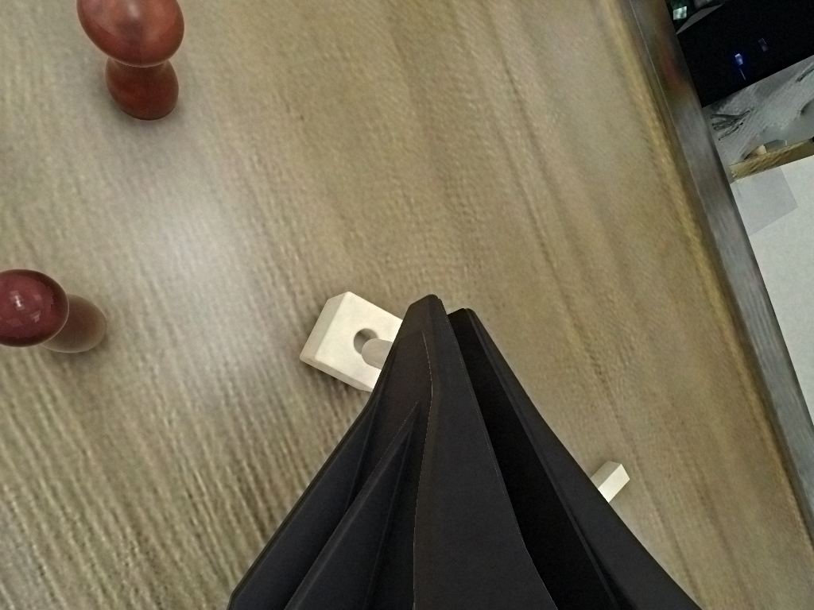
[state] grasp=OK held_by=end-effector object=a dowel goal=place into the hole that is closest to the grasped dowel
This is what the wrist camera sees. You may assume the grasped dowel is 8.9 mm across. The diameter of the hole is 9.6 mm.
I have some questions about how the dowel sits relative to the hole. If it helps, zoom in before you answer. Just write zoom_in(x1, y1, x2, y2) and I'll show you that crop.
zoom_in(290, 300, 410, 420)
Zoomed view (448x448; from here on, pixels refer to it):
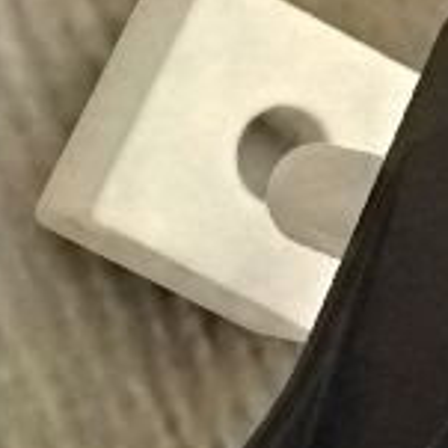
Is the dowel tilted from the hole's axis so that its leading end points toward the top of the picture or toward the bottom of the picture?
Up
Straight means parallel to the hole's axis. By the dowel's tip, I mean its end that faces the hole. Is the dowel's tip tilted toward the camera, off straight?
No.
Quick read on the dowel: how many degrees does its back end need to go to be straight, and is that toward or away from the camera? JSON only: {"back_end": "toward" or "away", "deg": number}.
{"back_end": "away", "deg": 3}
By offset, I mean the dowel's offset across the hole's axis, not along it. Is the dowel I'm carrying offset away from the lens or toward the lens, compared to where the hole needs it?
It's offset toward the lens.
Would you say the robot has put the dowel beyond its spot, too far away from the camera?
No
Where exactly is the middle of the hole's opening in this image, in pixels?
(286, 156)
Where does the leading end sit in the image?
(315, 194)
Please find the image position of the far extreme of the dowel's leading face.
(364, 191)
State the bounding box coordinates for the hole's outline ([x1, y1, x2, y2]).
[236, 104, 334, 207]
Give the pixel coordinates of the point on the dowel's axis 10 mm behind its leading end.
(353, 205)
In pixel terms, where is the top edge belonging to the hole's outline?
(283, 104)
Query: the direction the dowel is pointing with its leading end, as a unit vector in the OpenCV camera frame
[-0.36, -0.01, 0.93]
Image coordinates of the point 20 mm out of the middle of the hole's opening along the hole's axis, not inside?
(358, 150)
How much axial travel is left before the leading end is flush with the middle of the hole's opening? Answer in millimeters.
27.5 mm
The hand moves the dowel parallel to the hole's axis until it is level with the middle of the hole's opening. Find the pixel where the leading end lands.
(219, 196)
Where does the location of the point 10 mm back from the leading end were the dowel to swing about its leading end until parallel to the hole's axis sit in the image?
(357, 193)
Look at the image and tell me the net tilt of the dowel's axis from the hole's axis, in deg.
6°
